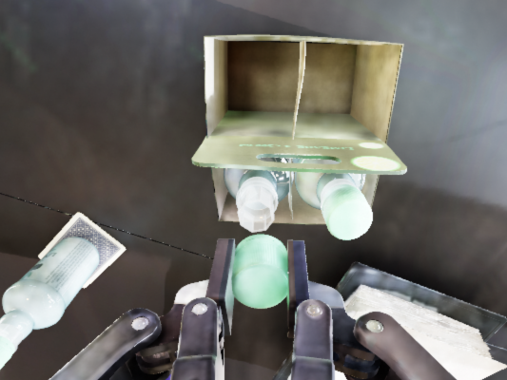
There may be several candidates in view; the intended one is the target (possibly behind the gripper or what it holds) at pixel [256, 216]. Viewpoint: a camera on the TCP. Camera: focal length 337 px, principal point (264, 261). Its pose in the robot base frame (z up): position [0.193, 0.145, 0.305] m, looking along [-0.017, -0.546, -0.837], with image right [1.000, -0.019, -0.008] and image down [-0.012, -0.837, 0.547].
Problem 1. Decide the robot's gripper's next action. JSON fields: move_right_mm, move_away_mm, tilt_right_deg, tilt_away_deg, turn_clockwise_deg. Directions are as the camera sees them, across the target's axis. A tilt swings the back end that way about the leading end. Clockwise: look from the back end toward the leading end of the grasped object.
{"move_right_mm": -3.5, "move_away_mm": -3.8, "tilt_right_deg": 0, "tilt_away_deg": -2, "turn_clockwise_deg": 0}

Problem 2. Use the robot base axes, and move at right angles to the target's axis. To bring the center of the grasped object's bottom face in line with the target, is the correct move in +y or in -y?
+y

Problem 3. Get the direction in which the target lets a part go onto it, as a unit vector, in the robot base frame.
[0.00, 0.00, -1.00]

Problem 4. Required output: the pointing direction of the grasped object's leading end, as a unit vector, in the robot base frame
[0.00, 0.04, -1.00]

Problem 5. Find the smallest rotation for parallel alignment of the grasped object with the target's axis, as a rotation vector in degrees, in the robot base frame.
[-2, 0, 0]

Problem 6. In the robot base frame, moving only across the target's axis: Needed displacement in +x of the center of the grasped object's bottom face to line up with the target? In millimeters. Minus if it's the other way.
-3.3

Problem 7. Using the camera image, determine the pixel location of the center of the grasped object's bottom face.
(261, 256)

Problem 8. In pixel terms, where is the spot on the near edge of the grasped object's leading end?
(262, 233)

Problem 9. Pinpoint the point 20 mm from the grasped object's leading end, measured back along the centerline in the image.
(260, 283)

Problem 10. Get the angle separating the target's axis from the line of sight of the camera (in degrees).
26 degrees

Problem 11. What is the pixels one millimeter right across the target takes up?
1.8

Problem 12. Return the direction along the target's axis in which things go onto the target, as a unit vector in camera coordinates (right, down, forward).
[0.01, -0.55, 0.84]

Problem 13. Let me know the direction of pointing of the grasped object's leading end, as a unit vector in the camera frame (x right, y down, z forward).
[0.01, -0.58, 0.81]

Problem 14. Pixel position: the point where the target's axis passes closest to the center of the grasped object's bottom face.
(253, 249)
